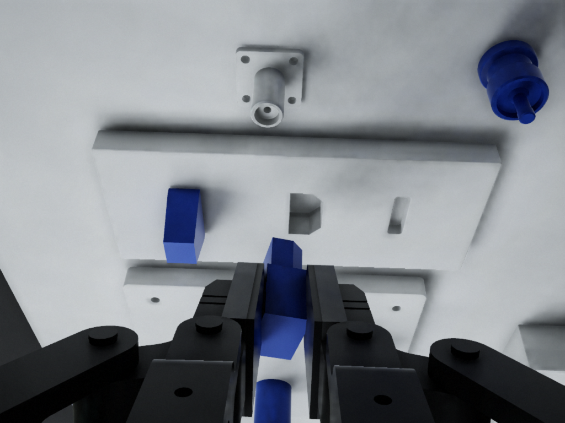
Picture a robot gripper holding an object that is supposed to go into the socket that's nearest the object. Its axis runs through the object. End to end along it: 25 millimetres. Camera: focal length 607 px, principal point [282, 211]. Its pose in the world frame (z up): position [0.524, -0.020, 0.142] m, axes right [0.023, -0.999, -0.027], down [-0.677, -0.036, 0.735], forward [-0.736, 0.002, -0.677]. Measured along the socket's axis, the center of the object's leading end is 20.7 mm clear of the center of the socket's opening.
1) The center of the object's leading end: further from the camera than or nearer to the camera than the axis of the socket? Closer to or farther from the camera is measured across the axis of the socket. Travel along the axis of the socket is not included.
nearer

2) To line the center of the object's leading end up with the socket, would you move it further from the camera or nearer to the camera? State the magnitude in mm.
further, 4 mm

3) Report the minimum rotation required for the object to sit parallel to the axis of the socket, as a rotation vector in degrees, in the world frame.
[0, 1, 0]

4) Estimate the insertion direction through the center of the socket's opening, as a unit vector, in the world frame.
[0.00, 0.00, -1.00]

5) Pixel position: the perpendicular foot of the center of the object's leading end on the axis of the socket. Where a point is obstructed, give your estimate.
[305, 267]

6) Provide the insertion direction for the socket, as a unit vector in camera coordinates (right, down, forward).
[0.03, -0.74, 0.68]

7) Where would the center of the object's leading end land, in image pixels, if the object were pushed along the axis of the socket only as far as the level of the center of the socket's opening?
[283, 206]

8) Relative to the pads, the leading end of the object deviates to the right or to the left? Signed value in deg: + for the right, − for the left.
-0.1

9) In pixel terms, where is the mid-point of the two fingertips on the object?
[284, 310]

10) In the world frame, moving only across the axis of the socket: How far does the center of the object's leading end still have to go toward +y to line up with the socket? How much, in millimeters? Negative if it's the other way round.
-7

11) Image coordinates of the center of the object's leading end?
[281, 259]

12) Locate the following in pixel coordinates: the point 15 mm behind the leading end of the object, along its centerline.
[279, 303]

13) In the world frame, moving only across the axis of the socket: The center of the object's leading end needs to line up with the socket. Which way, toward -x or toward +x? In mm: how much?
-x, 4 mm

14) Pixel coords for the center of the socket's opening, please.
[305, 215]

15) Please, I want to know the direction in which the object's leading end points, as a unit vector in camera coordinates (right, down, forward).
[0.03, -0.74, 0.67]

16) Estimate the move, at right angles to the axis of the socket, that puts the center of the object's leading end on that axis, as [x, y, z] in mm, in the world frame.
[-3.8, -7.1, 0.0]
